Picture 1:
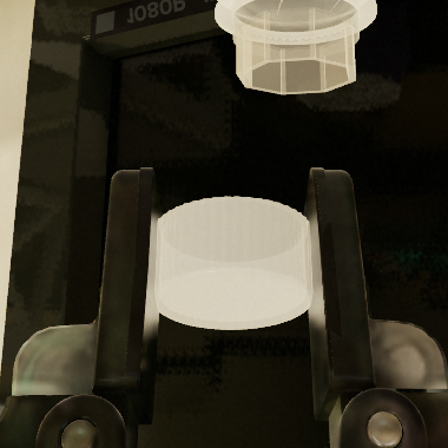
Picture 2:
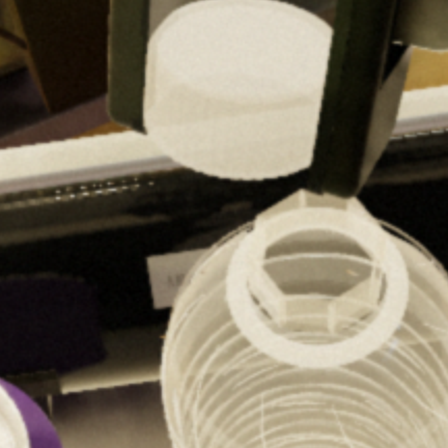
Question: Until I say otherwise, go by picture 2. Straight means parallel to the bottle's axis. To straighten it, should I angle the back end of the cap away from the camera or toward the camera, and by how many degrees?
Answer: Toward the camera, 18.0 degrees
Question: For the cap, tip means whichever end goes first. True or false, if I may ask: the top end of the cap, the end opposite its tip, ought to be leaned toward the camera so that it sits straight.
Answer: True
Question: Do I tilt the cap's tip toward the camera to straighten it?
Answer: No.
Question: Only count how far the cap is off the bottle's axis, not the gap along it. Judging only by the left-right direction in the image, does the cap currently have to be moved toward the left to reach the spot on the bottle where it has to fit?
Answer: No
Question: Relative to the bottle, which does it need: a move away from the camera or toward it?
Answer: toward
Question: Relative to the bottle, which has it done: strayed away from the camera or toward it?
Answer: away
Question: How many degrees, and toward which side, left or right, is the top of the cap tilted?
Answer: 7.7 degrees, right
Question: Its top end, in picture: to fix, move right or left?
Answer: left
